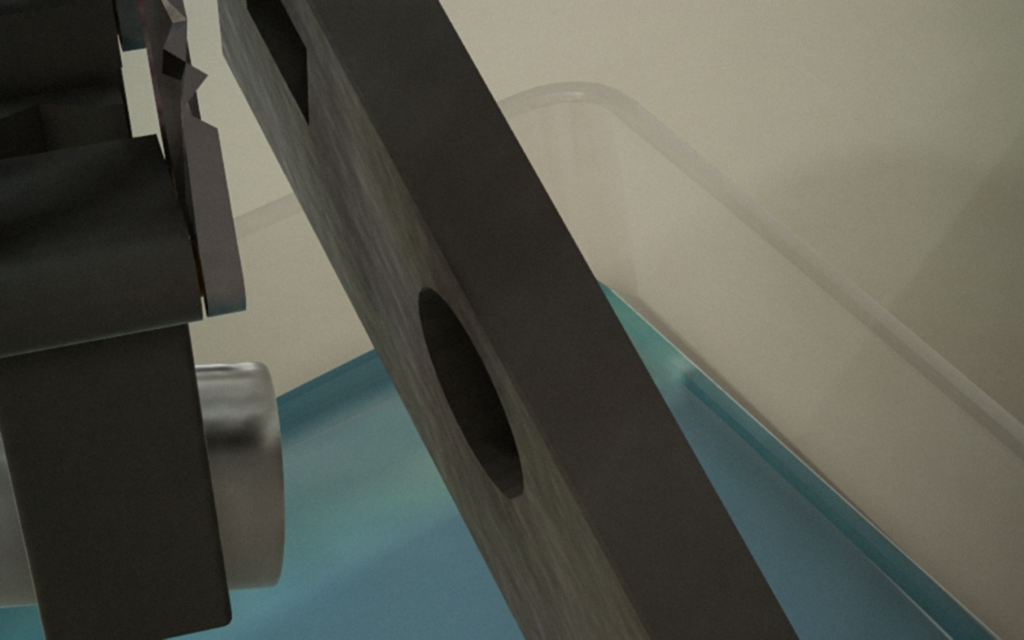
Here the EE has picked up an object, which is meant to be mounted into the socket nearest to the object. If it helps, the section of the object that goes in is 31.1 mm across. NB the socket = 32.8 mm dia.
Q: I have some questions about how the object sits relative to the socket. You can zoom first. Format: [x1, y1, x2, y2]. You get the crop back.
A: [210, 150, 660, 600]
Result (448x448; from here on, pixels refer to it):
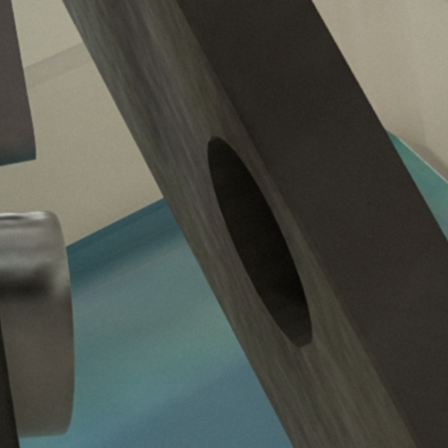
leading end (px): (61, 322)
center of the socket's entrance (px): (258, 243)
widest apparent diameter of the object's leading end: 224 px
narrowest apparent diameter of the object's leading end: 24 px
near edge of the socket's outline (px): (282, 232)
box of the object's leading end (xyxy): [48, 211, 75, 435]
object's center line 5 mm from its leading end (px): (25, 325)
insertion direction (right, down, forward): [0.89, -0.39, 0.24]
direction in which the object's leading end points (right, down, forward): [0.97, -0.05, 0.22]
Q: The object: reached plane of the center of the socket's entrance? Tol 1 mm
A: no
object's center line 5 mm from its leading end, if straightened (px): (28, 337)
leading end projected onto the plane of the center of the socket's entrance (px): (252, 237)
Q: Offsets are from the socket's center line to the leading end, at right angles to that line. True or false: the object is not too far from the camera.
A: False
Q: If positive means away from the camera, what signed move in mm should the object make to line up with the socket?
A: -2.1 mm
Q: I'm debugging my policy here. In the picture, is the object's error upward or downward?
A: Upward
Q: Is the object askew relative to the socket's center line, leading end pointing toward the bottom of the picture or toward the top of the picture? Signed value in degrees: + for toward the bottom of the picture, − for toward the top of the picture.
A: 20.4
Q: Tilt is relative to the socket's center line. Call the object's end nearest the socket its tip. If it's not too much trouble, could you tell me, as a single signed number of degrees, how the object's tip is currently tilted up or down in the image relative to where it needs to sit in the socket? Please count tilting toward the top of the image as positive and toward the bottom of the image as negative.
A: -20.4°
